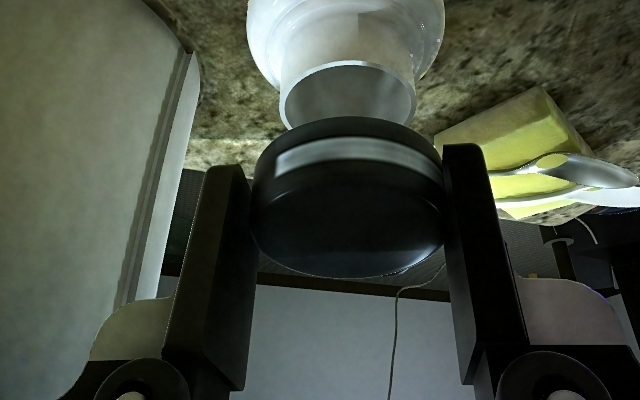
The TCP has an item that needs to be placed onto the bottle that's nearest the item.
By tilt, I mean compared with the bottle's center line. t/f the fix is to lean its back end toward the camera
false
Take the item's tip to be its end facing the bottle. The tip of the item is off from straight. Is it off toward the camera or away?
away
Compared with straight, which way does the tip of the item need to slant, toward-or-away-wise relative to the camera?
Toward the camera
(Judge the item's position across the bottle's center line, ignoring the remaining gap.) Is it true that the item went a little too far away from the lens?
Yes
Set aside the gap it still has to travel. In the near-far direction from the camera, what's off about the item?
It's too far from the camera.
